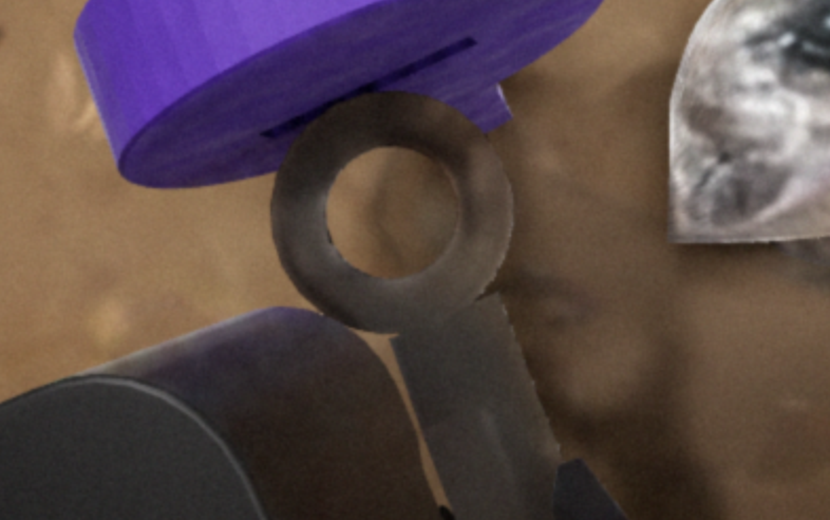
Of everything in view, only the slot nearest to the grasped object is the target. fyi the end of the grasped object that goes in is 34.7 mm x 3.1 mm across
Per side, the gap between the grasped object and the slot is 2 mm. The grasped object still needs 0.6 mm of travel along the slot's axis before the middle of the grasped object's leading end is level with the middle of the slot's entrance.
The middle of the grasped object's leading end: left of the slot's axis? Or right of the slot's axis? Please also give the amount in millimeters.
4 mm left
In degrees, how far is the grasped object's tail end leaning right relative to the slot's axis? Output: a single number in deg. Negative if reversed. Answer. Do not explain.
0
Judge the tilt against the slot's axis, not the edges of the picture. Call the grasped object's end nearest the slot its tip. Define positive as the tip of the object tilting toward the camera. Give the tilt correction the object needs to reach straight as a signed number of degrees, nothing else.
-2
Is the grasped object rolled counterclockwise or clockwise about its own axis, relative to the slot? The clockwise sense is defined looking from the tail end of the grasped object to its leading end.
Clockwise
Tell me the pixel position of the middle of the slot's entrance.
(367, 89)
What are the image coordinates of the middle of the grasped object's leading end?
(347, 100)
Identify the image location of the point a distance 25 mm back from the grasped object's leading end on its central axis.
(402, 242)
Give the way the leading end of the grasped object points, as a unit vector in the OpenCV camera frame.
[-0.35, -0.93, 0.14]
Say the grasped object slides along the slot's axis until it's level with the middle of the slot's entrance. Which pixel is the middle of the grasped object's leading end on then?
(346, 97)
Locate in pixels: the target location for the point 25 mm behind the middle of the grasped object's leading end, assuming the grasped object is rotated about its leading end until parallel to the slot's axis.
(402, 242)
